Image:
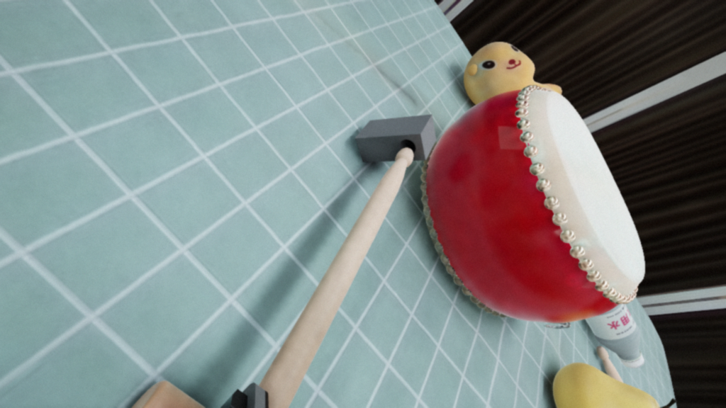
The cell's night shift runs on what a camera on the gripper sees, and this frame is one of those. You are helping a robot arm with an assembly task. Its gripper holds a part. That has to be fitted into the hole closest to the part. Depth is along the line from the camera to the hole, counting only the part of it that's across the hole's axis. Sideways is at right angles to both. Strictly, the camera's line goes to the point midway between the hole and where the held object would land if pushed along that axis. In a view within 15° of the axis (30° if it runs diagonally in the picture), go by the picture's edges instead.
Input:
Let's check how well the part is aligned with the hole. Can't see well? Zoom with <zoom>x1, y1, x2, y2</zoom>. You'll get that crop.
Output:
<zoom>360, 120, 460, 220</zoom>
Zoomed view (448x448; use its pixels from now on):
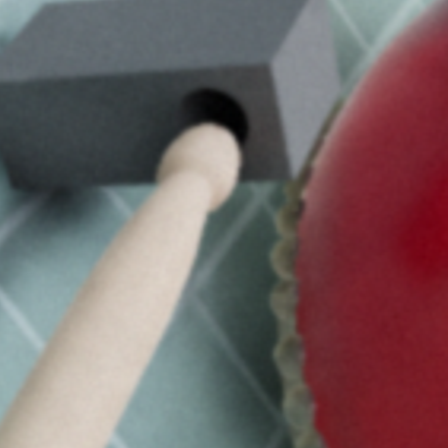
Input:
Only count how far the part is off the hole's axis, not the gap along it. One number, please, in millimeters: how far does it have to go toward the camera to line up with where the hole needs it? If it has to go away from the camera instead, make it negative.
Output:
+2 mm
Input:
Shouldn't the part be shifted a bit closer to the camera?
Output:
Yes
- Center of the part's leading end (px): [215, 139]
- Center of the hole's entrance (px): [211, 123]
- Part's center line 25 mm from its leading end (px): [176, 211]
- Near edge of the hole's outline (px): [227, 94]
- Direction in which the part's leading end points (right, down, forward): [0.38, -0.63, 0.68]
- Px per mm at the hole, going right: 5.3
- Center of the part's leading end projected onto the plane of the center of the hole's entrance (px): [216, 137]
